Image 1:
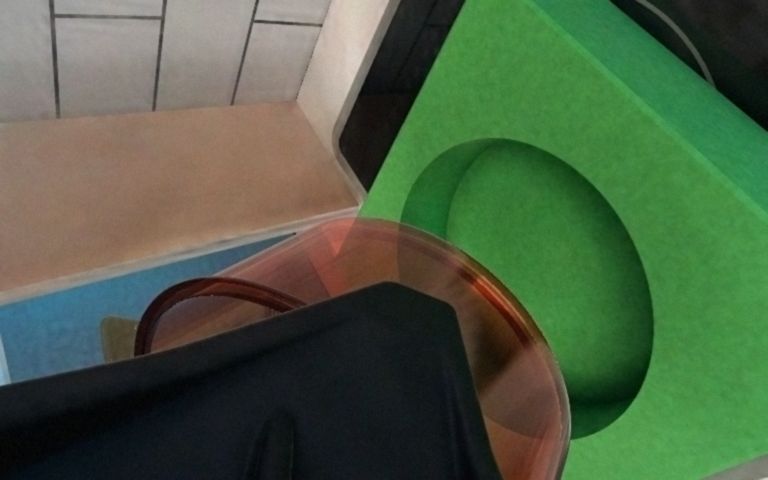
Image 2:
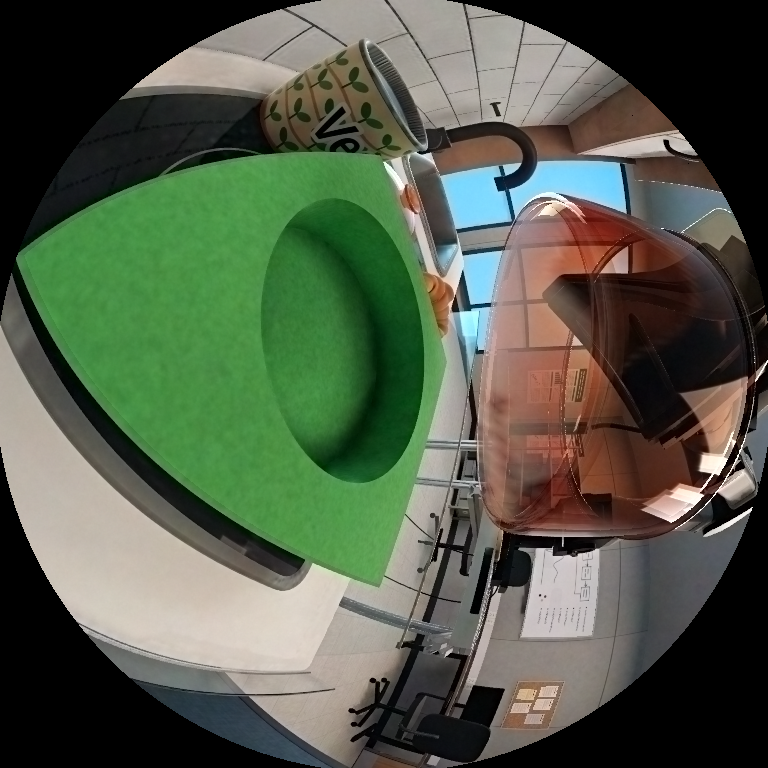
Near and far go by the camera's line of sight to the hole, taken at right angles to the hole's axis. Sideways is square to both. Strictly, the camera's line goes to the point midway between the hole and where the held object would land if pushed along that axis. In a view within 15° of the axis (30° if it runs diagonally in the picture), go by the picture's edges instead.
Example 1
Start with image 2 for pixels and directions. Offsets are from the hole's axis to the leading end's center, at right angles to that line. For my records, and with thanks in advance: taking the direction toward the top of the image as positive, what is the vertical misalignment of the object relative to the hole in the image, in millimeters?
-8.7 mm
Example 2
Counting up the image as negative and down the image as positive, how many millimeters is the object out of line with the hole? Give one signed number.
+8.7 mm
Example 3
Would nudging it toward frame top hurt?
No
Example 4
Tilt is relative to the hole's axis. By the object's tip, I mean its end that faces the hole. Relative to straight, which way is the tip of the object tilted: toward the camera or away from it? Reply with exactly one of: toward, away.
toward
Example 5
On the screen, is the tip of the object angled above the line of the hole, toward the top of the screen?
Yes
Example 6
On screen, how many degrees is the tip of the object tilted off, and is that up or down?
11°, up
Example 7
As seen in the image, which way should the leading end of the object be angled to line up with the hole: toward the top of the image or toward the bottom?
bottom
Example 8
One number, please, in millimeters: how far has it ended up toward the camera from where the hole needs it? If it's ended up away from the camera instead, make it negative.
+2.2 mm
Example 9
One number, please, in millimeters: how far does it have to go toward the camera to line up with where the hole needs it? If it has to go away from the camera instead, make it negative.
-2.2 mm
